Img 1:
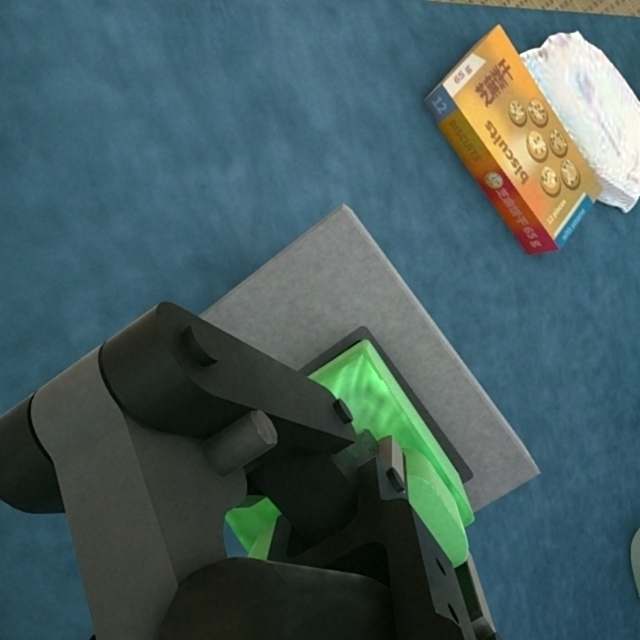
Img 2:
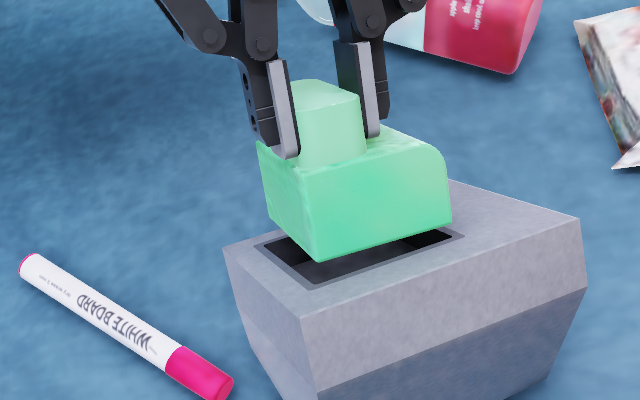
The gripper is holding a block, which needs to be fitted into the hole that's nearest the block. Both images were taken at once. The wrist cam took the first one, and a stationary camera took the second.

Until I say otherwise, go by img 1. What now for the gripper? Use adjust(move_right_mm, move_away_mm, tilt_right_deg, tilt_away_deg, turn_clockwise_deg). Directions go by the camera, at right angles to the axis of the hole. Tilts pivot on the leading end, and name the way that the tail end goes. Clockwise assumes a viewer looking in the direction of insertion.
adjust(-0.2, 4.2, -1, 4, -2)
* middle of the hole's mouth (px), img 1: [338, 453]
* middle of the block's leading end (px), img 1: [339, 453]
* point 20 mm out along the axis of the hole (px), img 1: [330, 474]
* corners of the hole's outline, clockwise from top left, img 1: [225, 434], [360, 337], [460, 473], [317, 560]
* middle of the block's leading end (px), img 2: [355, 221]
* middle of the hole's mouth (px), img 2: [352, 241]
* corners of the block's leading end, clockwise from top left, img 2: [268, 218], [387, 185], [454, 224], [316, 264]
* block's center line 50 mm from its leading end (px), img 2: [338, 108]
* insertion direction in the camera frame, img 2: [0.21, 0.94, 0.27]
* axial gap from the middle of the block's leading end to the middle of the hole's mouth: 9.5 mm
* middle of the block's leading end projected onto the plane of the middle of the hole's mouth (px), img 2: [360, 241]
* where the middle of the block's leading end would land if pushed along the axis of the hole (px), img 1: [342, 443]
